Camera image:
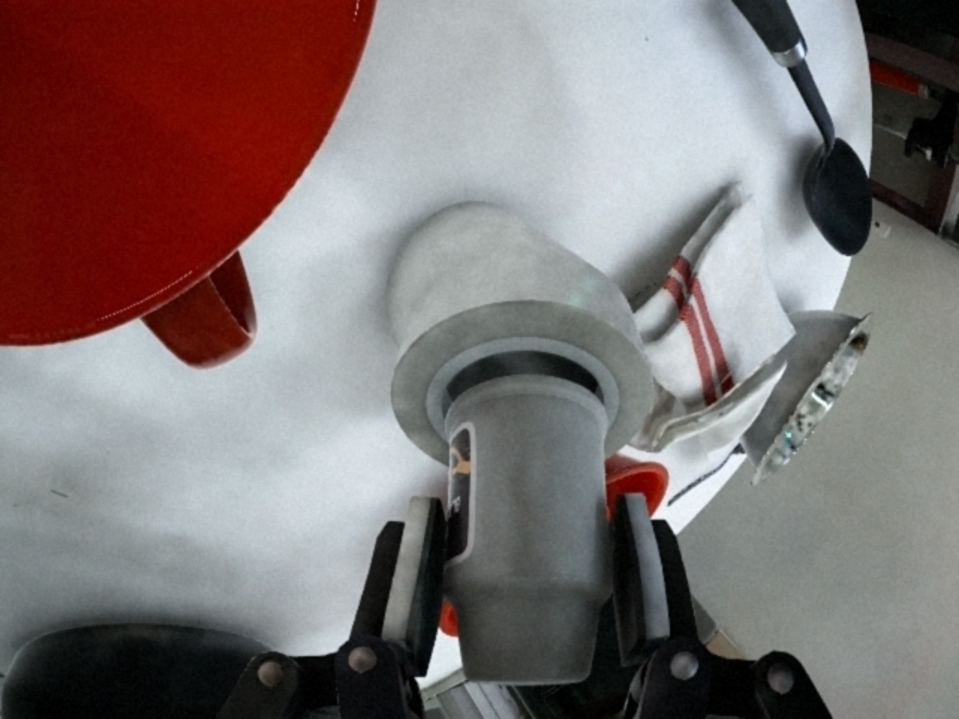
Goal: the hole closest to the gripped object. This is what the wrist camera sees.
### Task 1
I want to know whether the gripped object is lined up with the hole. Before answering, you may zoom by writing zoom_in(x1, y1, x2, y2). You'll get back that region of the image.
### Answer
zoom_in(320, 159, 880, 719)
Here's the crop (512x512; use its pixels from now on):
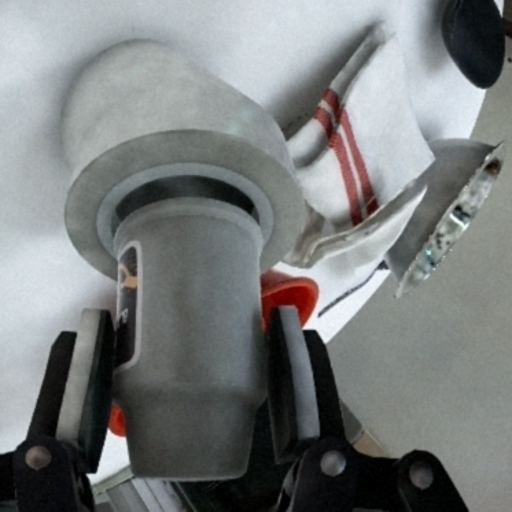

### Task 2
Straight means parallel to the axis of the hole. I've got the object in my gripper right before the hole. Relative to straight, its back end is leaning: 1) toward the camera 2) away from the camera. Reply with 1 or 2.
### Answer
2

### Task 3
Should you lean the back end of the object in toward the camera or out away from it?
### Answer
toward

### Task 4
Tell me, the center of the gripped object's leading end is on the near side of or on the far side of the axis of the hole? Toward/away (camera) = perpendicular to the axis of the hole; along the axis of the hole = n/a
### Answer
far side

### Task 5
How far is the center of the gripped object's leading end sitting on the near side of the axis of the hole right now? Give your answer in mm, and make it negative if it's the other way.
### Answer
-2.6

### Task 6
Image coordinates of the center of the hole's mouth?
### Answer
(185, 230)

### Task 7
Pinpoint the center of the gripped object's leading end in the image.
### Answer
(188, 241)

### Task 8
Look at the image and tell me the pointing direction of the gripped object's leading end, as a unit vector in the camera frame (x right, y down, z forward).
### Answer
[0.04, -0.73, 0.68]

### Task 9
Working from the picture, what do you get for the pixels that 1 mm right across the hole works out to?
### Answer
3.2

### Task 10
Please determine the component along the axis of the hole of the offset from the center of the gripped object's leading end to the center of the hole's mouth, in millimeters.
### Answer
2.2 mm

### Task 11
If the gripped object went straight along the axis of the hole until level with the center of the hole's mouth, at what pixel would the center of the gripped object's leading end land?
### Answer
(188, 236)
